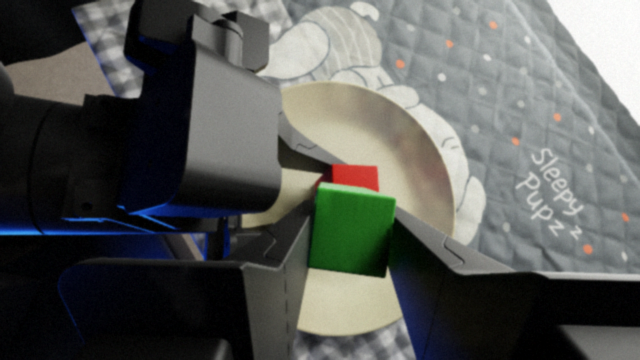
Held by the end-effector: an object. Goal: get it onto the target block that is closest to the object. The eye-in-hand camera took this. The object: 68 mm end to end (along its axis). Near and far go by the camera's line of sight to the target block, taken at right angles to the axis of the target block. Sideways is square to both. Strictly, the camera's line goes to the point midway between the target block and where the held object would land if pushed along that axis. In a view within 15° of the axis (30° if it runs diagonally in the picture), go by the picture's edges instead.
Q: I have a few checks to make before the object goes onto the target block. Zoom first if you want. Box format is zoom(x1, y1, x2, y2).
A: zoom(250, 60, 480, 290)
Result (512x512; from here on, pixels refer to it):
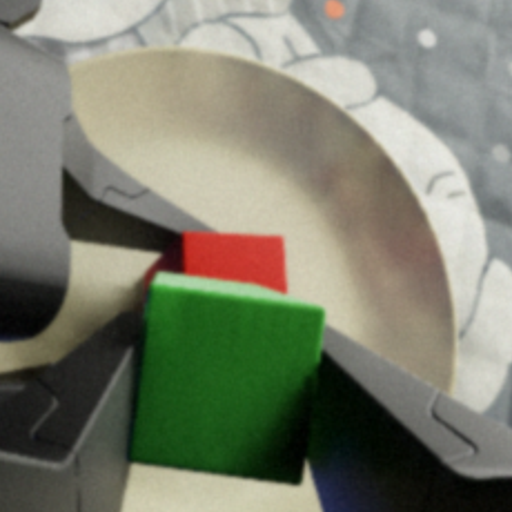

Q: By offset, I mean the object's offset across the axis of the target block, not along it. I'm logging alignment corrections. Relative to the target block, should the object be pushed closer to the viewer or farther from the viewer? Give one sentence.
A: It should be pushed farther from the viewer.

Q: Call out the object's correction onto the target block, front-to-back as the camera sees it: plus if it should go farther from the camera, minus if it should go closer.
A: +18 mm

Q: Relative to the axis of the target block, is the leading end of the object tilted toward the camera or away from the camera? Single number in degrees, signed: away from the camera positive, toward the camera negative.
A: 17

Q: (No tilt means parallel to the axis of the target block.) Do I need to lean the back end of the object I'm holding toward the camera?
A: No.

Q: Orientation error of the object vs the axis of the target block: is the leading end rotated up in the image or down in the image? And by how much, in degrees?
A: up, 7 degrees

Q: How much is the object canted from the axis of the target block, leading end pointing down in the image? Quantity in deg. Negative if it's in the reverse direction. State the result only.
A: -7

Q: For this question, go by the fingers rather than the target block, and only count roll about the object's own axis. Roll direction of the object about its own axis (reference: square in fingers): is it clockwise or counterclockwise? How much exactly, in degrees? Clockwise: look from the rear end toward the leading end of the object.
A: clockwise, 6 degrees

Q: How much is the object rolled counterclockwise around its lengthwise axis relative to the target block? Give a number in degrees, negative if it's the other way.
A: -7

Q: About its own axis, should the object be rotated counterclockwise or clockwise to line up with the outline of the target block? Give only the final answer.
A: counterclockwise

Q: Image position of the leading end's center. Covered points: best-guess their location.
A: [200, 329]

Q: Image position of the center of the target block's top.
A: [237, 286]

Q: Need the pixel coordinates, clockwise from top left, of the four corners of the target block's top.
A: [181, 230], [285, 234], [292, 342], [184, 342]

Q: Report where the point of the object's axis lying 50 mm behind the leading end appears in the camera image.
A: [216, 364]

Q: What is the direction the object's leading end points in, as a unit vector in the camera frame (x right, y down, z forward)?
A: [0.02, -0.02, 1.00]

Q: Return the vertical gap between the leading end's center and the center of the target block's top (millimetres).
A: 6 mm

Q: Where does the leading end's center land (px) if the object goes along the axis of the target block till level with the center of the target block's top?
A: [194, 332]

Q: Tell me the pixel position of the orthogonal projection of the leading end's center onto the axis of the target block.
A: [244, 282]
